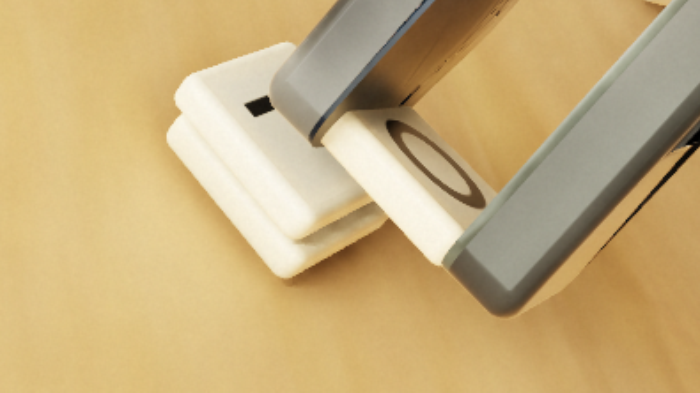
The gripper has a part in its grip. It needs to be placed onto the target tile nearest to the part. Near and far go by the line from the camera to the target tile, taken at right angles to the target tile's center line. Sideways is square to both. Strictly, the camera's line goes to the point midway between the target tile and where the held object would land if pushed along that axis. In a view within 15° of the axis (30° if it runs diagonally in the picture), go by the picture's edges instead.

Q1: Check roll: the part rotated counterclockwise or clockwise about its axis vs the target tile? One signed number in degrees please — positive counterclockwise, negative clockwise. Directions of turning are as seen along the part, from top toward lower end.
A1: -8
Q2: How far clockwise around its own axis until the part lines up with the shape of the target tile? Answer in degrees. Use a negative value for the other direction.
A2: -8
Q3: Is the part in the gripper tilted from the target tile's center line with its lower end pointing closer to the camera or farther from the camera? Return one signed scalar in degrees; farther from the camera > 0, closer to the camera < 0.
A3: -17
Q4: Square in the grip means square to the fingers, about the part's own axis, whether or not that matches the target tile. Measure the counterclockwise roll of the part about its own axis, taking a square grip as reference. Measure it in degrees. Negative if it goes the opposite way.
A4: -7
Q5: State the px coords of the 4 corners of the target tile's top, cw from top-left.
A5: (184, 71), (293, 34), (415, 169), (312, 222)
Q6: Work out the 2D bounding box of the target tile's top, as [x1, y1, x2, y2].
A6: [184, 34, 415, 222]
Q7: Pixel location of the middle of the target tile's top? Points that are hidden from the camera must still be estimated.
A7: (301, 121)
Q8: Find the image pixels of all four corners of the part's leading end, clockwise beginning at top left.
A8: (295, 119), (384, 130), (517, 268), (436, 273)
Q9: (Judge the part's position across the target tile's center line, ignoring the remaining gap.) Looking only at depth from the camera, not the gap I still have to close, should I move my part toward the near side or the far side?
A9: Toward the far side.
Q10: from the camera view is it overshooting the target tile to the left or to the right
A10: to the right
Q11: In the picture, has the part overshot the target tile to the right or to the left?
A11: It has overshot to the right.
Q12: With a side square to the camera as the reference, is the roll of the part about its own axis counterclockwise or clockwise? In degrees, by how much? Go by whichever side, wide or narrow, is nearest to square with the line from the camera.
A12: Clockwise, 19°
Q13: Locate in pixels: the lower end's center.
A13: (407, 195)
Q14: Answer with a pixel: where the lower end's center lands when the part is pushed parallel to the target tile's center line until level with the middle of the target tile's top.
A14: (385, 219)
